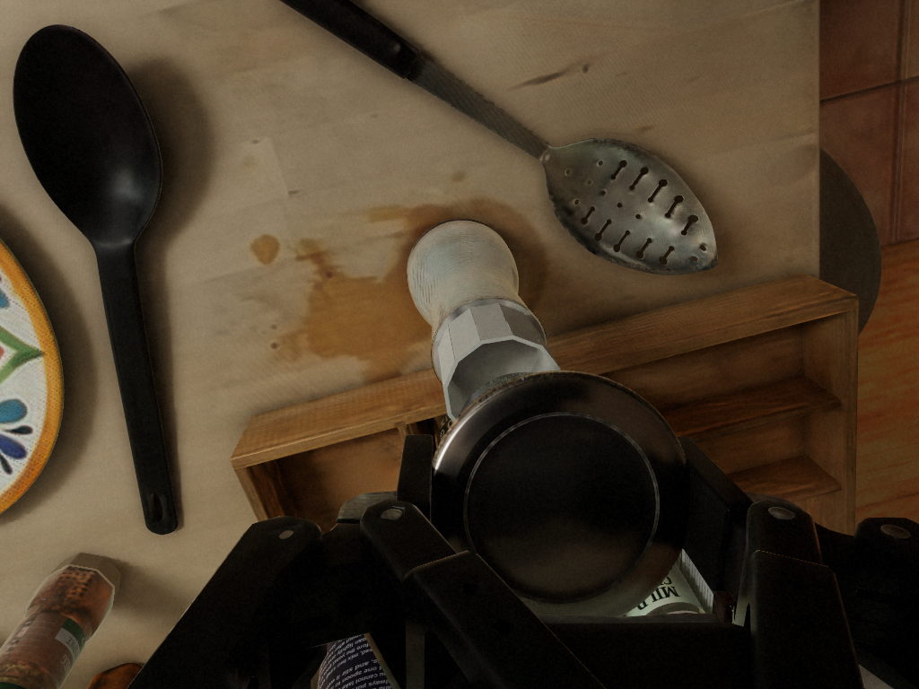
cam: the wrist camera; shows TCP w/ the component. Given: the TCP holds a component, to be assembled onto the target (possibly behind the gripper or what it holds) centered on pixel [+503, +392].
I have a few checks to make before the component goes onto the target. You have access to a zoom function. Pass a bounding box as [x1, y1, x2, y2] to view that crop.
[310, 260, 720, 670]
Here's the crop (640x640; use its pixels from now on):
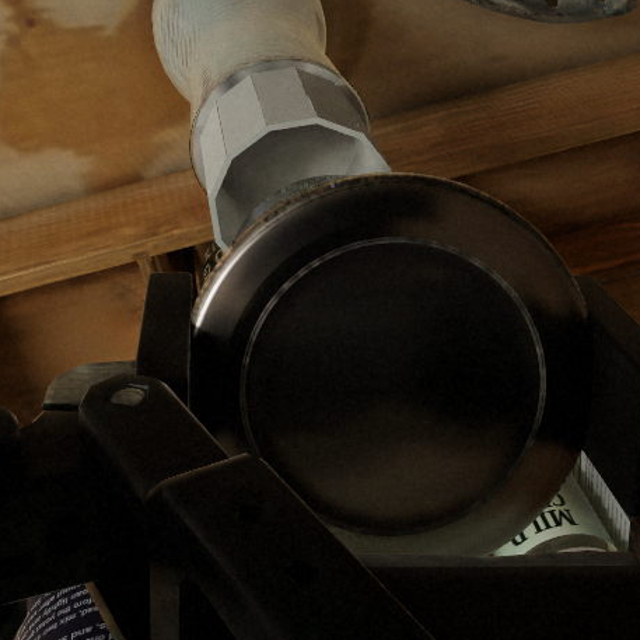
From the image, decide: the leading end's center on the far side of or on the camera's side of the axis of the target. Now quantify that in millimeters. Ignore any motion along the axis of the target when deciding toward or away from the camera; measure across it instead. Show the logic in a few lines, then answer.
Leading end at (333, 283), target at (302, 205)
Gap along the axis ≈ 10.6 mm
Pushed straight on, it lands at (324, 259)
Its miss has a component of 57.4 px away from the camera
Scale that way ≈ 3.93 px/mm
Offset = 57.4 / 3.93 = 14.6 mm
Final answer: far side, 14.6 mm
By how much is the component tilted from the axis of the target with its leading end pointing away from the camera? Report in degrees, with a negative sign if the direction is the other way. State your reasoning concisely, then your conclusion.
If it were straight, the component would be seen about 33° from end-on
It's seen about 17° from end-on
Its back end leans 33 - 17 = 16° towards the camera, so its leading end points away from the camera
Final answer: +16
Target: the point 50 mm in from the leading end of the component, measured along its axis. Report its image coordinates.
(378, 361)
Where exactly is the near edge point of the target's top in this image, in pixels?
(273, 123)
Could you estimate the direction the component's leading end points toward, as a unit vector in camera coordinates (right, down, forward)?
[-0.04, -0.10, 0.99]
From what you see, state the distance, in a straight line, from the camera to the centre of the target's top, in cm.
20.8 cm
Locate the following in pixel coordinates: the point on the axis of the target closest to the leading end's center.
(310, 228)
